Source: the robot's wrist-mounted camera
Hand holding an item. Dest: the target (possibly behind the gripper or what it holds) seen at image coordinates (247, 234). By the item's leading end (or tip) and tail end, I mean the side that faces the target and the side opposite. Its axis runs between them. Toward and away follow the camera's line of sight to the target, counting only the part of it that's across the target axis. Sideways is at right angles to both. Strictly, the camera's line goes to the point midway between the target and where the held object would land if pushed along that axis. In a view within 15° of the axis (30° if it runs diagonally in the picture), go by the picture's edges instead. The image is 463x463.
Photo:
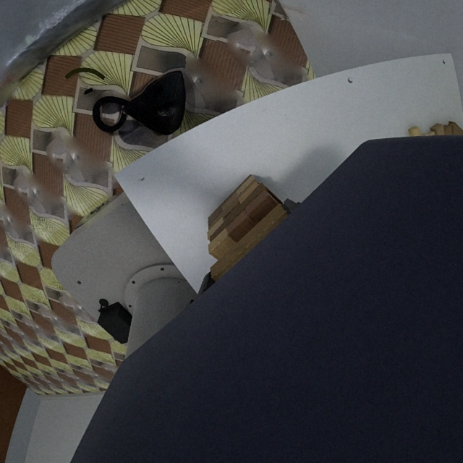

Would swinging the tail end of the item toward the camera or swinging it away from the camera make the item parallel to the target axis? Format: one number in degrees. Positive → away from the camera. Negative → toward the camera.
-1
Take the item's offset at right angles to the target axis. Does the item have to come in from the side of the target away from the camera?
No
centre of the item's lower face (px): (253, 245)
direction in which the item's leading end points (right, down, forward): [-0.13, -0.47, 0.87]
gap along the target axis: 20.9 mm
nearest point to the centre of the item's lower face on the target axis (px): (253, 248)
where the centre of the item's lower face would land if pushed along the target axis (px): (247, 232)
